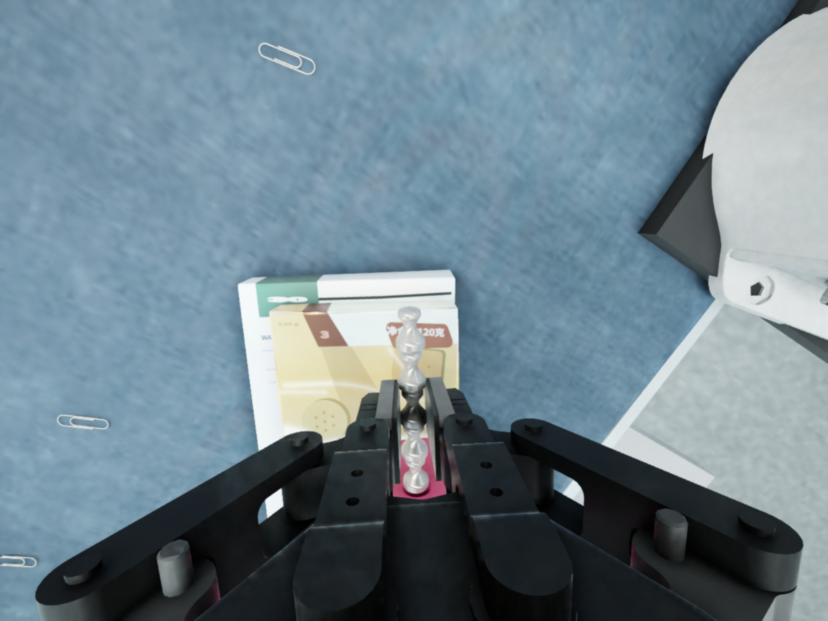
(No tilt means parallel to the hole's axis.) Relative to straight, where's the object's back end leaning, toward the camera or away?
It's leaning toward the camera.
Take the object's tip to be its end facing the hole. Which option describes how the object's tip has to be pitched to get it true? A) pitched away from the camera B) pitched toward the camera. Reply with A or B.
B
